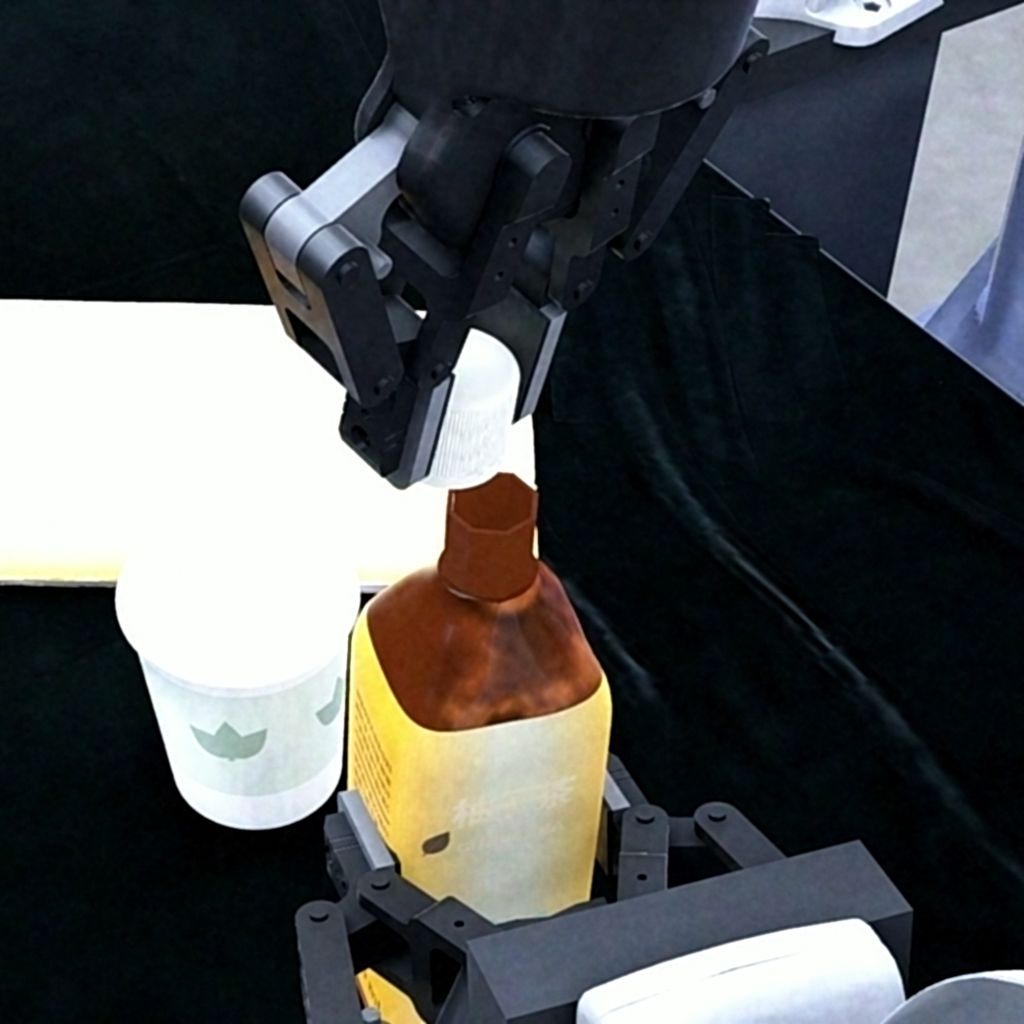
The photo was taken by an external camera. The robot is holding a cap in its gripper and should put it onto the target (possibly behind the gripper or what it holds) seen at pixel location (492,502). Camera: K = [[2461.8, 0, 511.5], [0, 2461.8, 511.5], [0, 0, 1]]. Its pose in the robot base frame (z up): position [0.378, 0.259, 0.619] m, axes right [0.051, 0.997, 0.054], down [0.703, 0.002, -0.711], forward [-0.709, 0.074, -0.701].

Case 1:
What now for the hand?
Swing the cap's tail end 5° left, pivoting on its leading end. Move the cap 12.1 mm right and 3.0 mm farther from the camera. Then push it straight on.
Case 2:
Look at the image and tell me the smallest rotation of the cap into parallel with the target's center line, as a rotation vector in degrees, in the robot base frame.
[5, 0, 0]
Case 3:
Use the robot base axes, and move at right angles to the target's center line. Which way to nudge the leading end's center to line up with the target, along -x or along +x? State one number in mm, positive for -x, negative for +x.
2.0
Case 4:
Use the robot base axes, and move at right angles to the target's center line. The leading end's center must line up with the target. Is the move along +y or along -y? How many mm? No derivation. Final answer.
+y, 12.3 mm
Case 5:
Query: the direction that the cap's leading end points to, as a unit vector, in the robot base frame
[-0.01, -0.08, -1.00]
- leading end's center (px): x=444, y=445
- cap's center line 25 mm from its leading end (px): x=456, y=365
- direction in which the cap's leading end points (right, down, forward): [-0.14, 0.70, 0.70]
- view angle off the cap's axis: 47°
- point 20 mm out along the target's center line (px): x=496, y=441
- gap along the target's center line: 20.3 mm
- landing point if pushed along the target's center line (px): x=441, y=507
